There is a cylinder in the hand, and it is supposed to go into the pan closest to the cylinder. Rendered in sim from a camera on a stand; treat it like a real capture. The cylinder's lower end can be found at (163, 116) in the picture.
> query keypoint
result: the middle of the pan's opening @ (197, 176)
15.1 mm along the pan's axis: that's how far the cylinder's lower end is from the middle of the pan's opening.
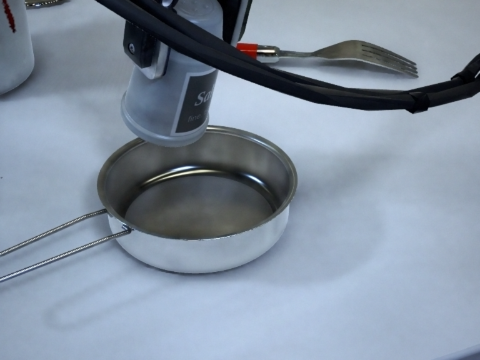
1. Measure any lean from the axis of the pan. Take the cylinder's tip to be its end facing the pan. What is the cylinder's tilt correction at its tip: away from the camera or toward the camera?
The tip needs 12° toward the camera.
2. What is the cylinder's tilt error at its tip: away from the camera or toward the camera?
The tip is off by 12° away from the camera.
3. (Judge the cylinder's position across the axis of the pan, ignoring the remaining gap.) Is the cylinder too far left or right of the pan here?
left
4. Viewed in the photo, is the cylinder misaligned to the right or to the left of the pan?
Left
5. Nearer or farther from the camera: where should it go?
nearer
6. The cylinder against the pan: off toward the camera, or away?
away
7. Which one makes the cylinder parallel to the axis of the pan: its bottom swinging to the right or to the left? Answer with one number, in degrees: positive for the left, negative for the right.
-14
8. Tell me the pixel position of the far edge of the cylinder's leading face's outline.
(165, 87)
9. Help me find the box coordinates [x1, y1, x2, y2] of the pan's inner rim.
[102, 127, 291, 236]
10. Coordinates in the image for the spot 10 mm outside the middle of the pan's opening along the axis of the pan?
(197, 159)
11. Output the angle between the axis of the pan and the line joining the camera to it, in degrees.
55 degrees
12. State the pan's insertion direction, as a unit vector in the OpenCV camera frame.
[0.00, 0.82, 0.58]
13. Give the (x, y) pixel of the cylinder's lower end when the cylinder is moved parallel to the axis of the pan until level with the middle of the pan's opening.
(165, 141)
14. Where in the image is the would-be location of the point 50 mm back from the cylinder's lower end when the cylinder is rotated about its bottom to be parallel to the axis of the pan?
(158, 26)
